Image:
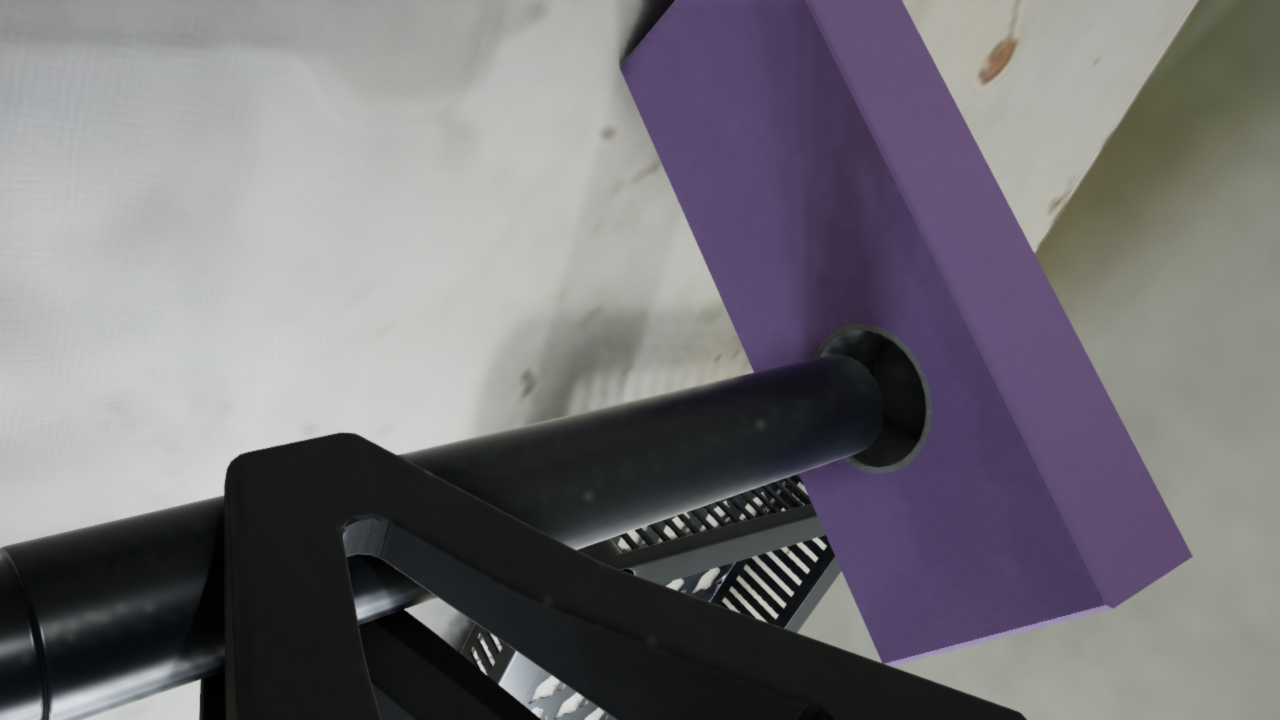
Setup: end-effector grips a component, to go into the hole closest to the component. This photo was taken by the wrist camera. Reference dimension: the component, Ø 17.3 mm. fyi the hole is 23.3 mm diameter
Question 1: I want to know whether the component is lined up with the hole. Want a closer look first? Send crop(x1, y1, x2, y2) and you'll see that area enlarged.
crop(500, 200, 1020, 720)
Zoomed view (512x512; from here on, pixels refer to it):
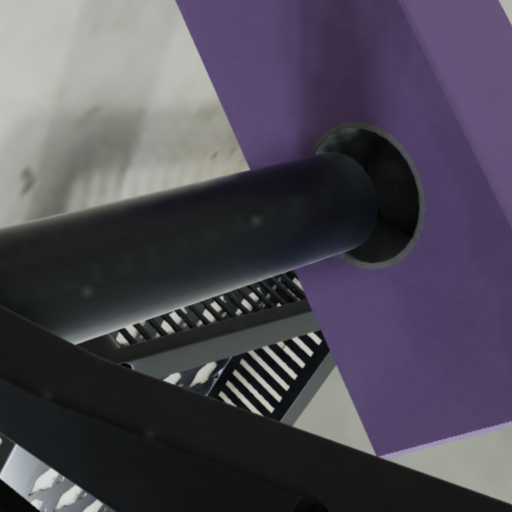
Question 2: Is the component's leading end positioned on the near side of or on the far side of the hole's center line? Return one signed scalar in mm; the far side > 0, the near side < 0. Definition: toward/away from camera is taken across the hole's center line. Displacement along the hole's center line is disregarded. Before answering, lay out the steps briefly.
Leading end at (335, 201), hole at (360, 196)
Gap along the axis ≈ 0.8 mm
Pushed straight in, it lands at (339, 200)
Its miss has a component of 22.2 px to the far side
Scale that way ≈ 4.5 px/mm
Offset = 22.2 / 4.5 = 4.9 mm
=> 4.9
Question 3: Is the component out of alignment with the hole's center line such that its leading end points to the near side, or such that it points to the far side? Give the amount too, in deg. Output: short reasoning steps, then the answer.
If it were straight, the component would be seen about 41° from end-on
It's seen about 38° from end-on
Its tail end leans 41 - 38 = 3° to the near side, so its leading end points to the far side
=> far side, 3°
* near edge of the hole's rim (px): (415, 180)
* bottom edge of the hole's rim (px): (381, 262)
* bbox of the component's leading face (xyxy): [296, 152, 378, 250]
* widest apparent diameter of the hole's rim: 138 px
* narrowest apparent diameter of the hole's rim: 107 px
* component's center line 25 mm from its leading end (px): (240, 228)
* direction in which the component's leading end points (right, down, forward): [0.73, -0.14, 0.67]
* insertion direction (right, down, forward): [0.76, -0.16, 0.63]
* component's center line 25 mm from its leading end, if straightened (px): (235, 230)
